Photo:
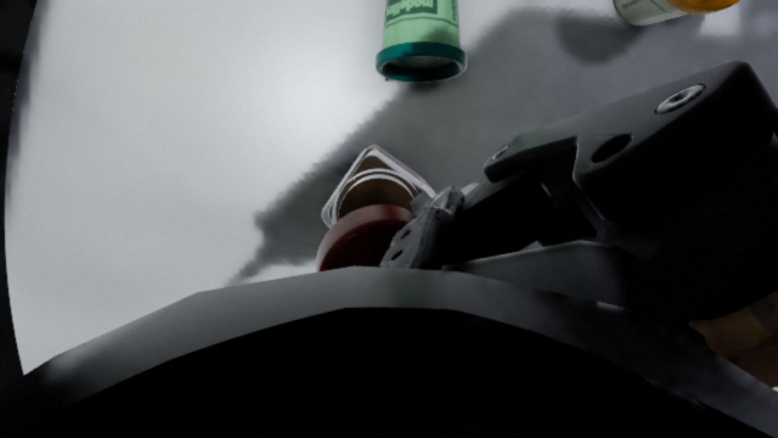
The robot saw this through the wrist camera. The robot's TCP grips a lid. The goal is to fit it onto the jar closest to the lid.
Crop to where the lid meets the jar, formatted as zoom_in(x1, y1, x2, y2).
zoom_in(280, 110, 550, 380)
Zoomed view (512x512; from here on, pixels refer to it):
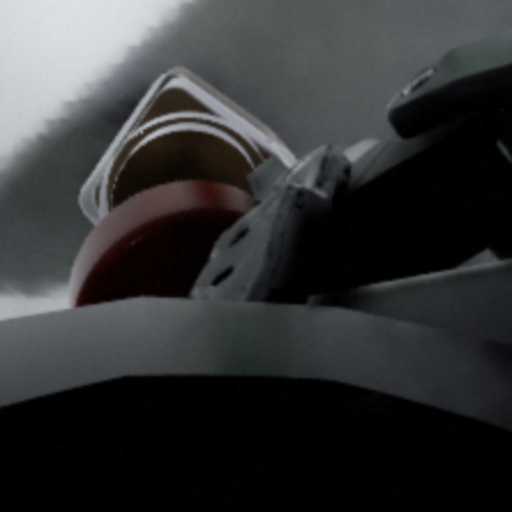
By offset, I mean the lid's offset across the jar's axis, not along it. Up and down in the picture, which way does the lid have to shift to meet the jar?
Up
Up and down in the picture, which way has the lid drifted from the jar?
Down
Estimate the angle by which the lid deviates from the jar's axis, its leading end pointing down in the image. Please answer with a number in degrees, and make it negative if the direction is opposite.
-10
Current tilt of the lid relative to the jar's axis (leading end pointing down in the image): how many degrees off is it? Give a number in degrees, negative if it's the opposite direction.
-10
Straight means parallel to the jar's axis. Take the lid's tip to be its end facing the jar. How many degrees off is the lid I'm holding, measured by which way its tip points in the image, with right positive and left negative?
-10°
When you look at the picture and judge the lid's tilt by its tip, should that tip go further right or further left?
The tip should go further right.
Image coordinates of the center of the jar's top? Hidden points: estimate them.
[187, 206]
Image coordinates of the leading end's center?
[186, 290]
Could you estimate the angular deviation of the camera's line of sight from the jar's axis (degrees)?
11°
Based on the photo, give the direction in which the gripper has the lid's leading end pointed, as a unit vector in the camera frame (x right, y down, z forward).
[-0.18, -0.36, 0.92]
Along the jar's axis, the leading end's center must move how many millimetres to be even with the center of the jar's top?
Hard to tell from nearly end-on: about 13 to 31 mm. A side view would settle it.
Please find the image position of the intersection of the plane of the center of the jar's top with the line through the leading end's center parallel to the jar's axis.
[189, 259]
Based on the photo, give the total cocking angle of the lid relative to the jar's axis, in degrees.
14°
